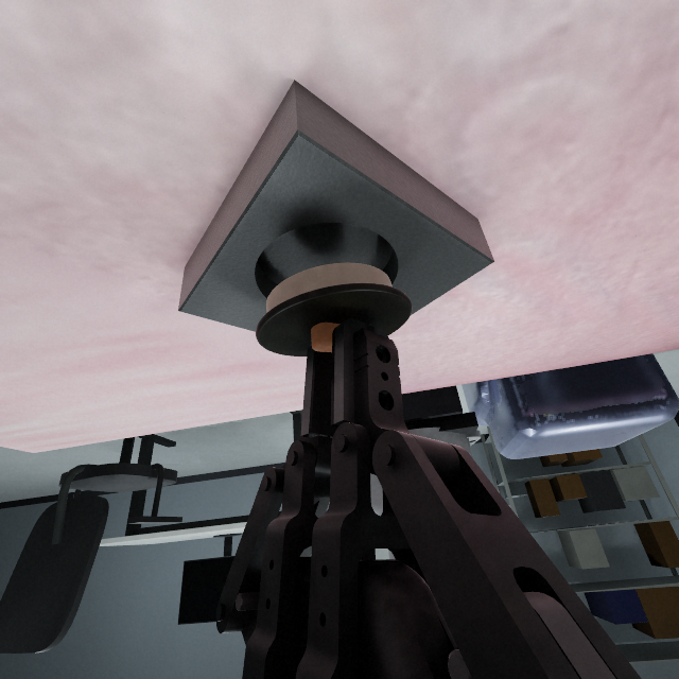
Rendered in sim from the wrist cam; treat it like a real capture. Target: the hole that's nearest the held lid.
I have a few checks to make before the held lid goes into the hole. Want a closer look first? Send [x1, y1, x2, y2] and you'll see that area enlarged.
[140, 130, 470, 460]
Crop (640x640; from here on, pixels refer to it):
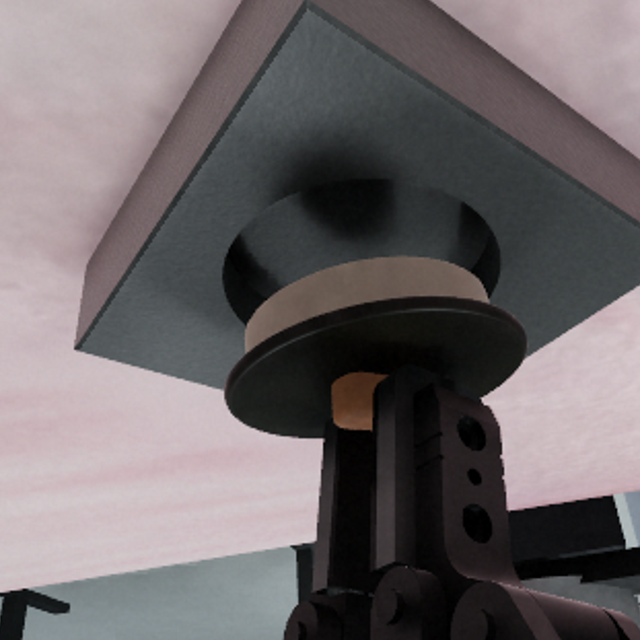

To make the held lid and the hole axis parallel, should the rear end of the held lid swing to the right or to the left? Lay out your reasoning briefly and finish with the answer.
Leading end at (366, 324)
10 mm back along its center line: (376, 368)
If it were straight, that would be at (371, 366)
The difference has a component of 4.9 px to the right
At about 5.12 px/mm, that's 4.9 / 5.12 = 1.0 mm
Its rear end leans asin(1.0 / 10) = 6° that way, so its leading end points to the left
So: Left

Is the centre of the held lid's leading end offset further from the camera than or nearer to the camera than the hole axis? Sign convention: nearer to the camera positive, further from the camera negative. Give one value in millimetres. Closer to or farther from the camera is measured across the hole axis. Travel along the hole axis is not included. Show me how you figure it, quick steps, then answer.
Leading end at (366, 324), hole at (363, 284)
Gap along the axis ≈ 15.8 mm
Pushed straight in, it lands at (361, 263)
Its miss has a component of 21.0 px nearer to the camera
Scale that way ≈ 3.0 px/mm
Offset = 21.0 / 3.0 = 7.0 mm
So: 7.0

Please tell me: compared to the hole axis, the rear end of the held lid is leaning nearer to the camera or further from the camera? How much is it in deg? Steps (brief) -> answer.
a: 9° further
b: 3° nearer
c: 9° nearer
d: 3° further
If it were straight, the held lid would be seen about 54° from end-on
It's seen about 63° from end-on
Its rear end leans 63 - 54 = 9° further from the camera, so its leading end points nearer to the camera
So: a
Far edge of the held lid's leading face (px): (370, 372)
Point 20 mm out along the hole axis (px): (370, 360)
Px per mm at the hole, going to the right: 4.5
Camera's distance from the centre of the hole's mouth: 15.8 cm
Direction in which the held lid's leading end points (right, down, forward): [-0.19, -0.92, 0.35]
